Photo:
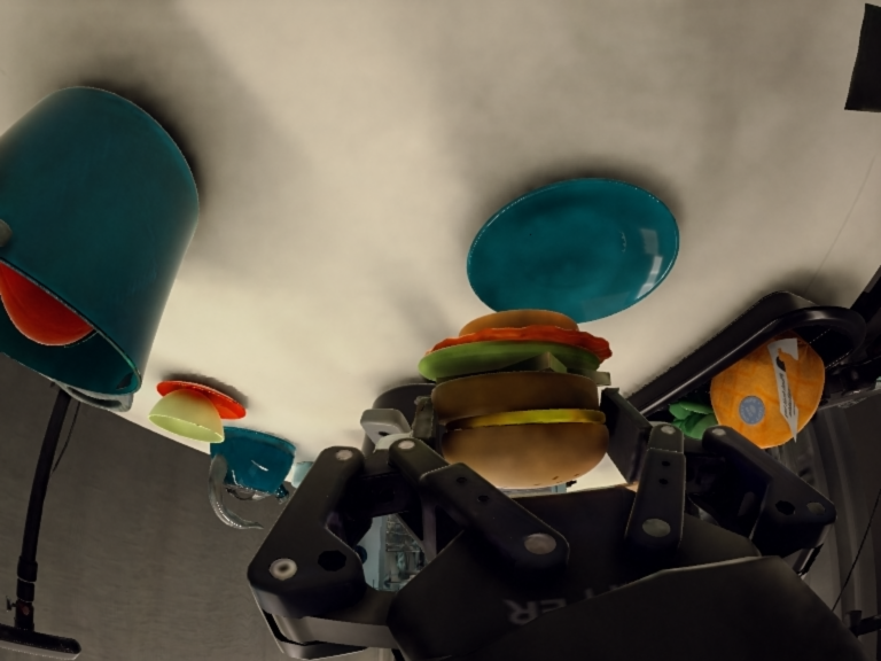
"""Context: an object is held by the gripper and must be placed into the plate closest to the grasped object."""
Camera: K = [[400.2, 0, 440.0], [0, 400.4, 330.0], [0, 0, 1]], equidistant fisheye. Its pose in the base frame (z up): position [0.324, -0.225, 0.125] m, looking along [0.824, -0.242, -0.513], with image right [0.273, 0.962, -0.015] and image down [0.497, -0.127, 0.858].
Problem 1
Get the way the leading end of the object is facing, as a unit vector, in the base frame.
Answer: [-0.20, 0.04, -0.98]
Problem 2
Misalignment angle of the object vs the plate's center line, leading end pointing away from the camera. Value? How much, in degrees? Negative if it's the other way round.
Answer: -12
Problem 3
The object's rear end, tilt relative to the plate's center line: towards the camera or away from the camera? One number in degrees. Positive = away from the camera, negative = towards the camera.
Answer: +12
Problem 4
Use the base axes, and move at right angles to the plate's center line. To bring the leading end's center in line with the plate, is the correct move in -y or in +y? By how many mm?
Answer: +y, 29.4 mm
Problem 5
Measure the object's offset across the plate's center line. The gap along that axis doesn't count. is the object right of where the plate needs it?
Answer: no
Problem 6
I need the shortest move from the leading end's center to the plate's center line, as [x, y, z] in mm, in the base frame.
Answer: [-5.1, 29.4, 0.0]
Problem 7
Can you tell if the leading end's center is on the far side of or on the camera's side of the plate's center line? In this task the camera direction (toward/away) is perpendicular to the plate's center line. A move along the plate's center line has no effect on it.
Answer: Far side
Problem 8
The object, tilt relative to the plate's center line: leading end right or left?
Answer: Right
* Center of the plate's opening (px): (576, 268)
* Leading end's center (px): (518, 328)
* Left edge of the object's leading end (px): (462, 334)
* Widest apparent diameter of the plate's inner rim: 203 px
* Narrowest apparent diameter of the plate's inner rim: 132 px
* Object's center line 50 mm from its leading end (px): (524, 446)
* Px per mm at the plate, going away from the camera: 1.4
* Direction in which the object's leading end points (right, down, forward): [0.00, -0.95, 0.32]
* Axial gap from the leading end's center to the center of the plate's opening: 24.5 mm
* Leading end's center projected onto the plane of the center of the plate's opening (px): (513, 283)
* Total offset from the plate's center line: 29.9 mm
